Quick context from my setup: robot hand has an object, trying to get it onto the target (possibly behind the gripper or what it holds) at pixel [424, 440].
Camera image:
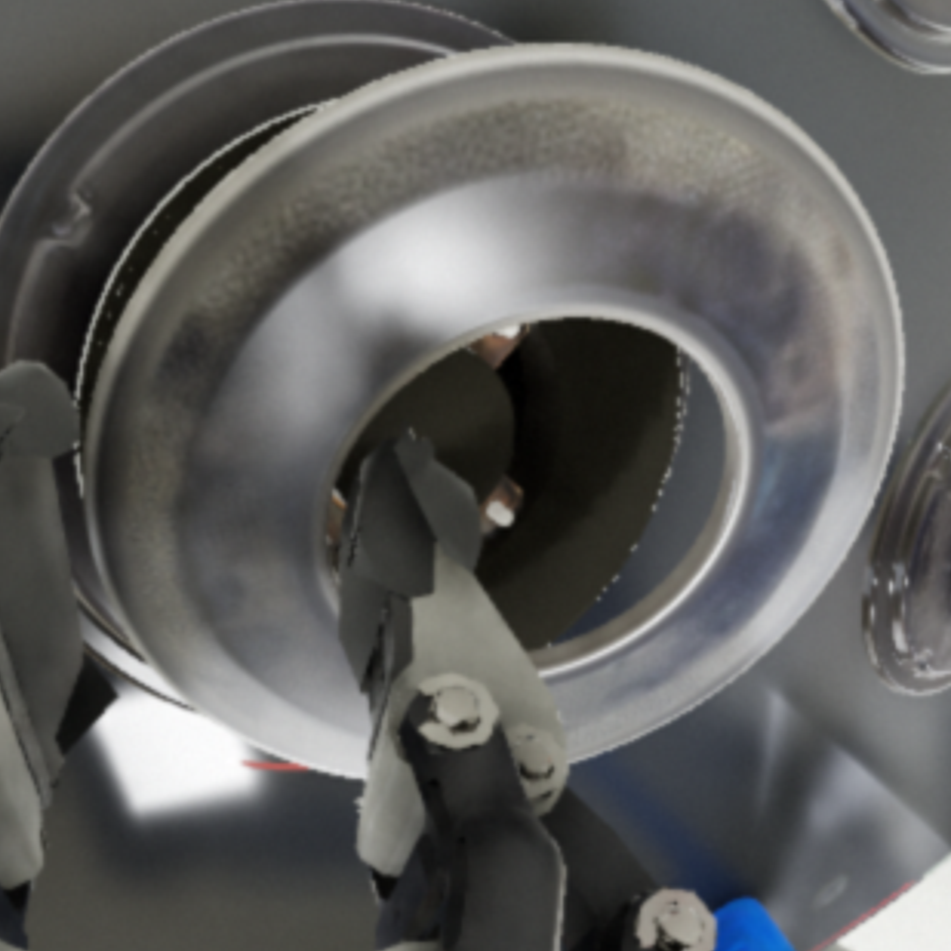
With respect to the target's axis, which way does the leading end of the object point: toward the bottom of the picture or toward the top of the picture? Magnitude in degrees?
Up, 16 degrees
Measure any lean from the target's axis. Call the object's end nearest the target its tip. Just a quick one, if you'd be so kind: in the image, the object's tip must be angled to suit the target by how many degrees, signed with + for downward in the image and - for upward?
+16°
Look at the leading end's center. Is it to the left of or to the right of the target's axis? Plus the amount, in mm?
Right, 2.4 mm
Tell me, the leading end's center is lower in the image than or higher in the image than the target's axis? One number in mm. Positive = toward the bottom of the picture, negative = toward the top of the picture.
-1.9
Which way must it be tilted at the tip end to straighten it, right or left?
left
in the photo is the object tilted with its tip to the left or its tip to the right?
right
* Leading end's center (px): x=536, y=503
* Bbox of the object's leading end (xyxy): [84, 42, 896, 775]
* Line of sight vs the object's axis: 41 degrees
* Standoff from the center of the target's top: 42.9 mm
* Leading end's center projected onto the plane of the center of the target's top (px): x=436, y=430
